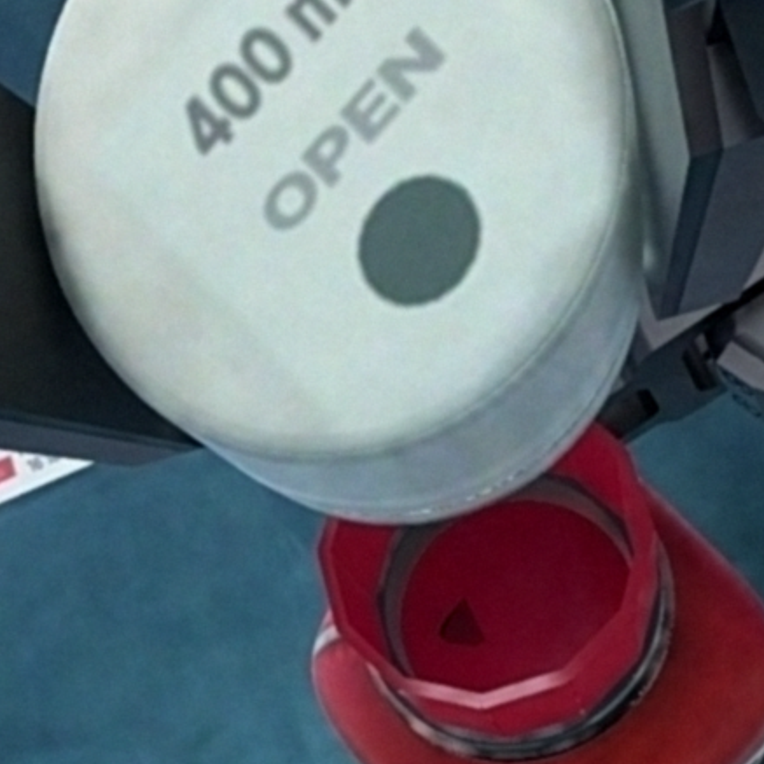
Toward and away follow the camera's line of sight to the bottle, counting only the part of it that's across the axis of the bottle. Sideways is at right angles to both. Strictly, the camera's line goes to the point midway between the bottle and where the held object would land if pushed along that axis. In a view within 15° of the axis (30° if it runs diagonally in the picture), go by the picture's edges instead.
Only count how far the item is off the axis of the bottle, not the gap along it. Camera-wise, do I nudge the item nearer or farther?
nearer
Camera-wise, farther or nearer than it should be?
Farther
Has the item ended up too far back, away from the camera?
Yes
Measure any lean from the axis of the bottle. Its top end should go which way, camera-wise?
Away from the camera.
